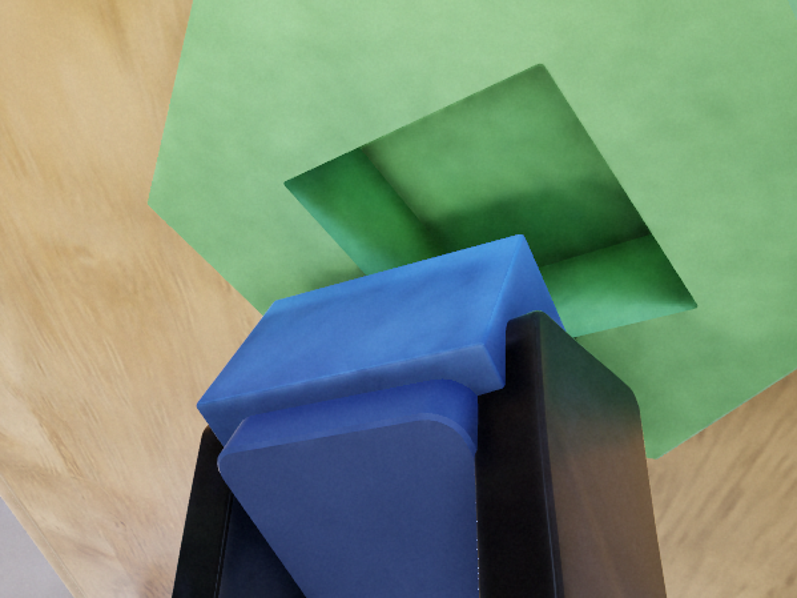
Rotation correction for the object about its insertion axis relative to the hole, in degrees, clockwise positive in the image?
-7

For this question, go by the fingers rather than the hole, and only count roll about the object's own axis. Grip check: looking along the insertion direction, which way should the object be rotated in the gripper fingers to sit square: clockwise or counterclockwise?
Counterclockwise

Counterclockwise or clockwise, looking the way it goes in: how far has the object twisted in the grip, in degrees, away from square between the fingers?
clockwise, 7 degrees

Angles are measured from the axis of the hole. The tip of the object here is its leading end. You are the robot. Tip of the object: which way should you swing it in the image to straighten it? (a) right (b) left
b

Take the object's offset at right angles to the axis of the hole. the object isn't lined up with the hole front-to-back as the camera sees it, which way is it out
back, away from the camera

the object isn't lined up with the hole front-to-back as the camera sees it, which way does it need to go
forward, toward the camera

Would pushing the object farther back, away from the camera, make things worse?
Yes

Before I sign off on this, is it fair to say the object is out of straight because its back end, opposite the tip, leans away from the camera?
No

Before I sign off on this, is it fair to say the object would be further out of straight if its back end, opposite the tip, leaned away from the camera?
No

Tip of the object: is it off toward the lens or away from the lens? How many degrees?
Away from the lens, 13°
